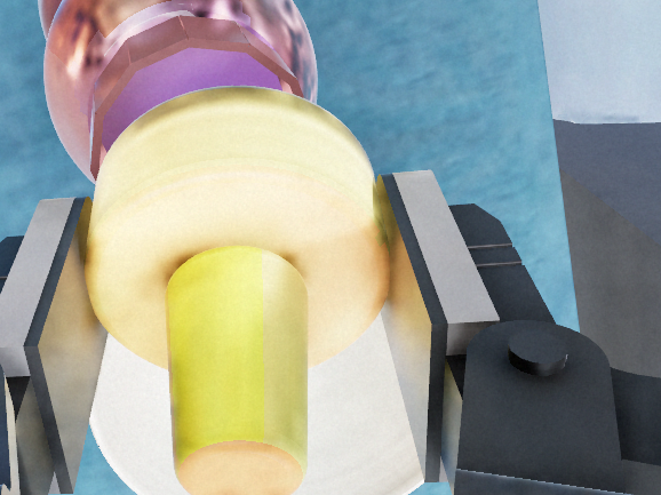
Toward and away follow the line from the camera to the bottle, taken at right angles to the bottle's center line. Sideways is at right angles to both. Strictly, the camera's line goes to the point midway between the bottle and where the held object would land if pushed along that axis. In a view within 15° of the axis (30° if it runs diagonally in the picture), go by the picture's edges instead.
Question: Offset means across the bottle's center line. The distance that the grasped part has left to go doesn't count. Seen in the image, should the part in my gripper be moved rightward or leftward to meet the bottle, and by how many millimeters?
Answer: Leftward, 1.9 mm
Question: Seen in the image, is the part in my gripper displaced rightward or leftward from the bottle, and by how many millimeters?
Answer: Rightward, 1.9 mm
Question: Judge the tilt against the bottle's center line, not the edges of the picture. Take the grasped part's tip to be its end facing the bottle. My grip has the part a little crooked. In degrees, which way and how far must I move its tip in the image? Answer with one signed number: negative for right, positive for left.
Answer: 12°
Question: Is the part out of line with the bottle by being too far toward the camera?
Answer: No
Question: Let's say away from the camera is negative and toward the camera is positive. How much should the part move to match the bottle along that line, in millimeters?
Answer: +5.4 mm
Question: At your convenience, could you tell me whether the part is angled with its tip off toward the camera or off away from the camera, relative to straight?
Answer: Toward
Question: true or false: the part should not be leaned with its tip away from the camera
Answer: false
